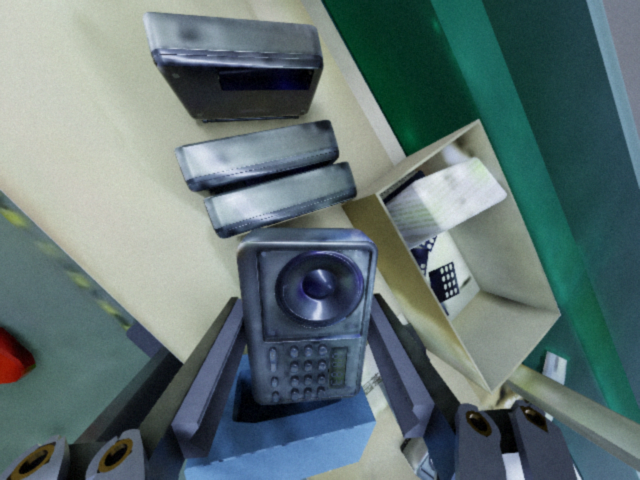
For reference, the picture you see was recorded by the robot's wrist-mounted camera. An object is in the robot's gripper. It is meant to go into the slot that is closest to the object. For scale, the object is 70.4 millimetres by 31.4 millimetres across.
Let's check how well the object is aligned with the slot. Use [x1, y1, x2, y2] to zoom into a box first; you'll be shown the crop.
[140, 200, 410, 470]
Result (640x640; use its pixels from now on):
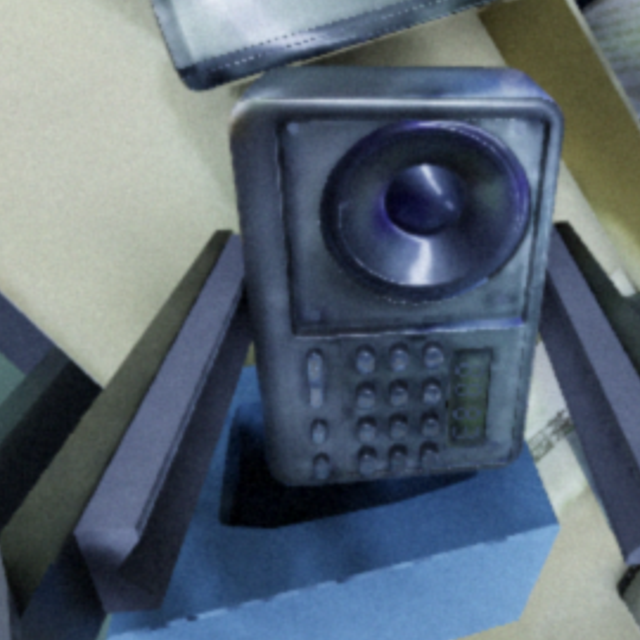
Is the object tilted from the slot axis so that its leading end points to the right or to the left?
Right
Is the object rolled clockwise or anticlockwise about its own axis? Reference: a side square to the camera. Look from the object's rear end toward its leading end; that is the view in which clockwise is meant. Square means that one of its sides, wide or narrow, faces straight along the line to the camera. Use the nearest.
Anticlockwise
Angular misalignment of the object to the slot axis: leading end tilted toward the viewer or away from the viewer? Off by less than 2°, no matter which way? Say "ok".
Toward
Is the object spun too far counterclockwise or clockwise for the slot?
Clockwise
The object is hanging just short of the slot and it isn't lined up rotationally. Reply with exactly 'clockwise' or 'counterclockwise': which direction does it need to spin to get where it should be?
counterclockwise
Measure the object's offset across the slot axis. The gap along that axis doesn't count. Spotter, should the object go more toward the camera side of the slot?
Yes
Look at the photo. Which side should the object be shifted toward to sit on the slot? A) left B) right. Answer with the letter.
A
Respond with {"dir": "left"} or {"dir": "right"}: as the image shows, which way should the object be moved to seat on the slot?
{"dir": "left"}
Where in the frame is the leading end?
(396, 430)
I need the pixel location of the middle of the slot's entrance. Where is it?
(354, 443)
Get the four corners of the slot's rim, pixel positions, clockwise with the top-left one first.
(233, 404), (451, 375), (484, 484), (212, 541)
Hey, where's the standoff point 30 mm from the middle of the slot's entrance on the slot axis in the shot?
(363, 374)
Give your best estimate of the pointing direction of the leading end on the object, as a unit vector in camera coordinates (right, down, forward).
[-0.03, 0.95, 0.30]
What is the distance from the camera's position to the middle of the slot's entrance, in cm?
17.2 cm
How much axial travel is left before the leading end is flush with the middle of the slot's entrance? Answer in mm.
6 mm
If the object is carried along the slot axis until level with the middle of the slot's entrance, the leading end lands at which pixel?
(394, 443)
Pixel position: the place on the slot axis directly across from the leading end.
(355, 430)
